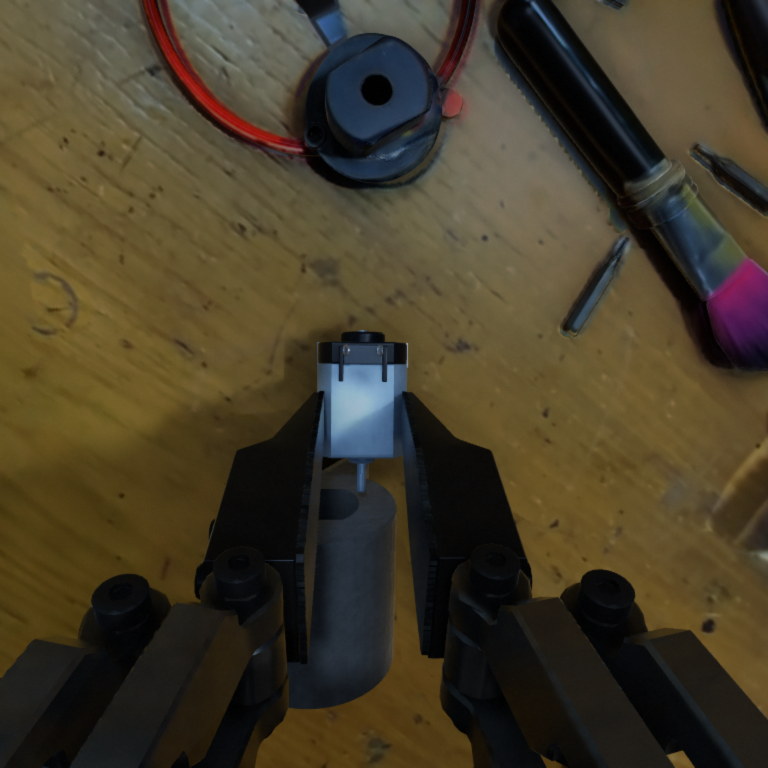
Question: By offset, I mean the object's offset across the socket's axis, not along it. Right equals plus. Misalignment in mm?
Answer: 10.9 mm

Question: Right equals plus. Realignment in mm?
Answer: -10.9 mm

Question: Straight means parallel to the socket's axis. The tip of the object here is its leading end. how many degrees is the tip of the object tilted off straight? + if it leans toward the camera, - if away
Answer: +14°

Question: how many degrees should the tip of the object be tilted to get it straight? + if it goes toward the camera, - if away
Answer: -14°

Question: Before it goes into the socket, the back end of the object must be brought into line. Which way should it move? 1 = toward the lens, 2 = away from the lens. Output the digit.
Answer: 1
